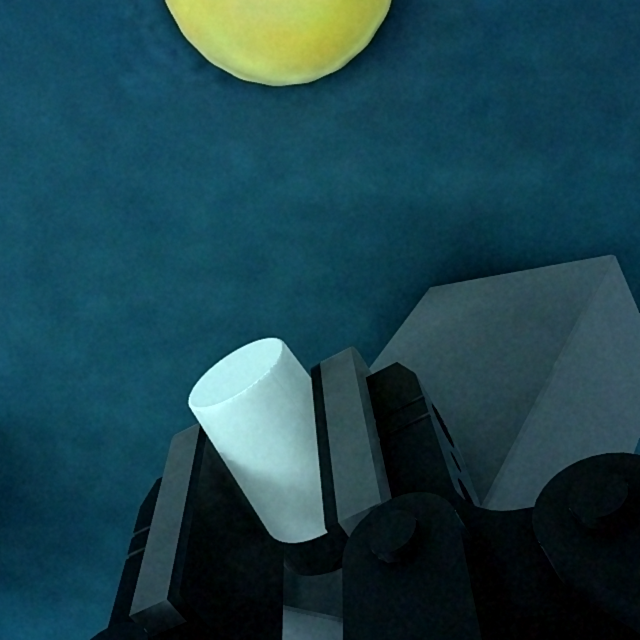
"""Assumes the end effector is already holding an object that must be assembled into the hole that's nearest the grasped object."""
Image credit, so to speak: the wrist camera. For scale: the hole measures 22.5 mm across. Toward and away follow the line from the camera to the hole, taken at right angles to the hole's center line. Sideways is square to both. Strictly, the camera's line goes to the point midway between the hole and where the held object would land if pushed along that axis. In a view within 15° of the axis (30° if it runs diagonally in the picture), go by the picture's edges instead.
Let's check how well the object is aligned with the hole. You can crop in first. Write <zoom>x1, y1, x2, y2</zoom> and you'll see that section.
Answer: <zoom>80, 270, 450, 640</zoom>
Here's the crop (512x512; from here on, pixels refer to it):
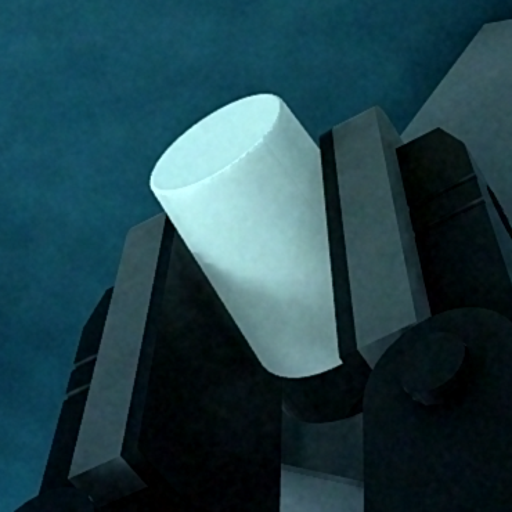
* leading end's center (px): (333, 312)
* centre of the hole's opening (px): (356, 345)
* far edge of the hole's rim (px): (328, 303)
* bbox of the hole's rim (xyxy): [274, 277, 442, 423]
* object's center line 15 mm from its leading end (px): (262, 209)
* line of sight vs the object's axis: 58°
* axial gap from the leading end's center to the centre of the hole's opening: 9.1 mm
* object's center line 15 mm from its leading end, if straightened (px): (263, 209)
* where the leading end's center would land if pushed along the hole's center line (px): (373, 369)
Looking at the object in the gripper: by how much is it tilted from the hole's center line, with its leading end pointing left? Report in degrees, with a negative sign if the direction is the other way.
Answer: 0
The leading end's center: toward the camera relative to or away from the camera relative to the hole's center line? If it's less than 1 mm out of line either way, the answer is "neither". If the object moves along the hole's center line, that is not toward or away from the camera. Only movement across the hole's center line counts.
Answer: toward
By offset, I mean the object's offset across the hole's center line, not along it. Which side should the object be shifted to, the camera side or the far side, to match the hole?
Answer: The far side, 5.7 mm.
